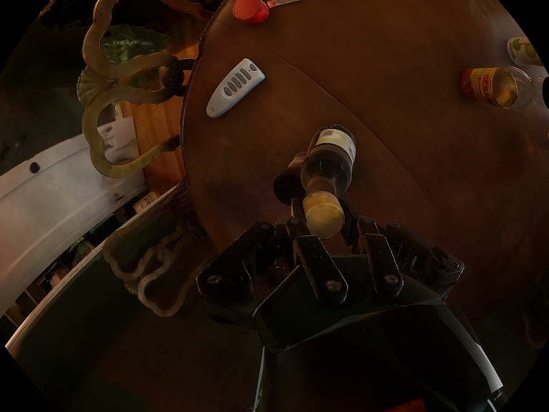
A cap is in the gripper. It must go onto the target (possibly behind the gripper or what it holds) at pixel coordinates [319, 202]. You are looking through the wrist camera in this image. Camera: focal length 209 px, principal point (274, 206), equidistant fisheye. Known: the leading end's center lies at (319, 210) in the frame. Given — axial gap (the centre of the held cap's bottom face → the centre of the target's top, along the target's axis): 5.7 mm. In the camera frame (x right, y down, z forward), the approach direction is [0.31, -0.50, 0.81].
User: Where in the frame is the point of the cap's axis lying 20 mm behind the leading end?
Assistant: (323, 223)

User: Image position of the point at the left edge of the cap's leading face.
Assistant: (299, 207)

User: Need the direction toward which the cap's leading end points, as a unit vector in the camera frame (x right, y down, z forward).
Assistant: [0.04, -0.46, 0.89]

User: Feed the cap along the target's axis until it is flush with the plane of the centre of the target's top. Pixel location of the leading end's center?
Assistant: (320, 206)

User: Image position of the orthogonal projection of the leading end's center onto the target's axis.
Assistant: (319, 206)

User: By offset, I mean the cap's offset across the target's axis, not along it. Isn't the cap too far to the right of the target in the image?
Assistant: Yes

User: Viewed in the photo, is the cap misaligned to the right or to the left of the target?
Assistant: Right

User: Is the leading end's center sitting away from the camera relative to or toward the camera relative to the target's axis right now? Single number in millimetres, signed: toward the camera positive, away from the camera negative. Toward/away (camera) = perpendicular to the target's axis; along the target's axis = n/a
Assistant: -3

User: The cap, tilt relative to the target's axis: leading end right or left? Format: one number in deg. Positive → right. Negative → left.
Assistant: -15

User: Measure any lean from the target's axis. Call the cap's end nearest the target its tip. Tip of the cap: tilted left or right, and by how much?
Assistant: Left by 15°

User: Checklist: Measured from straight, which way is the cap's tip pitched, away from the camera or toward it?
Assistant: The tip is pitched 6° away from the camera.

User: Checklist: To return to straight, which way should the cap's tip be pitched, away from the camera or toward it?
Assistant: The tip should be pitched 6° toward the camera.
